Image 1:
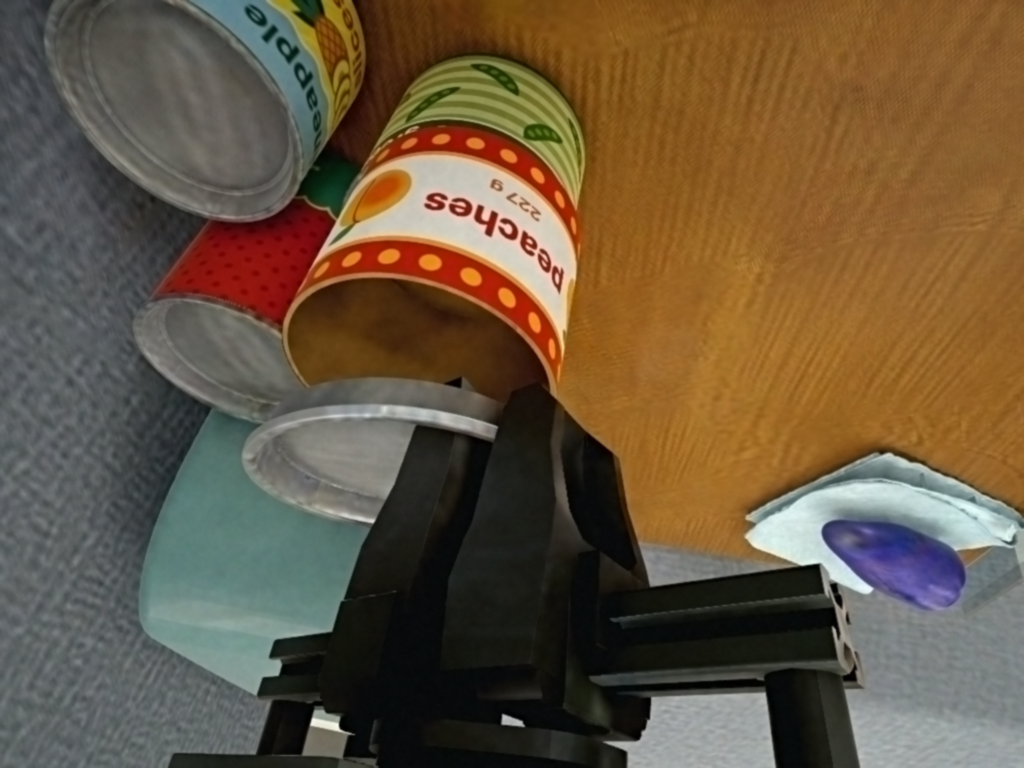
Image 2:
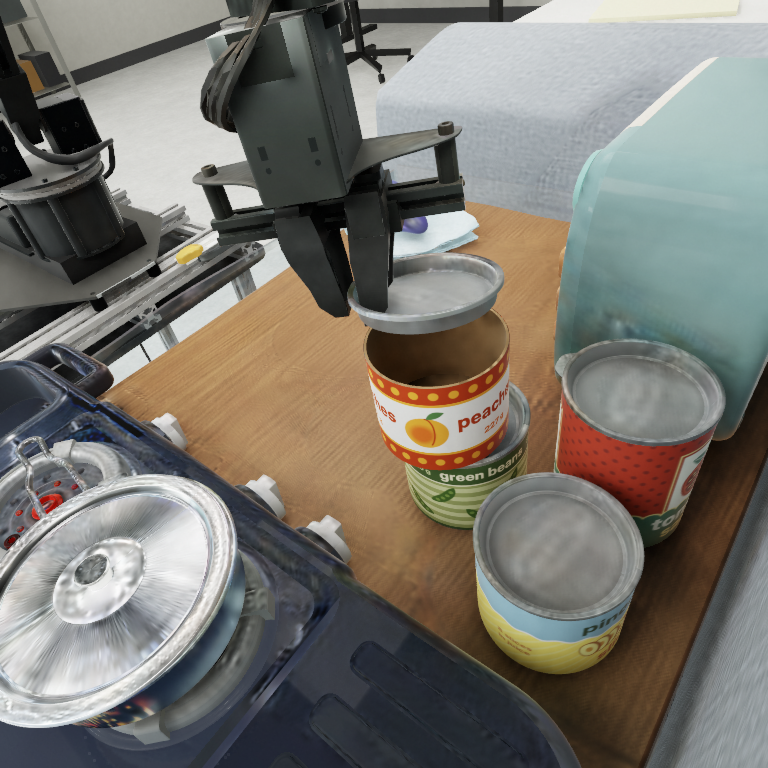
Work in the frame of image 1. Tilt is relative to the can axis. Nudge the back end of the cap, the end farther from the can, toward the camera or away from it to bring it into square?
Toward the camera

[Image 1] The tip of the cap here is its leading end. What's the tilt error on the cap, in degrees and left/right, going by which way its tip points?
9° left

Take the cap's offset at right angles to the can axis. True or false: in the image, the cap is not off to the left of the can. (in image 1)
True

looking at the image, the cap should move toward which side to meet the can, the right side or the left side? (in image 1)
the left side
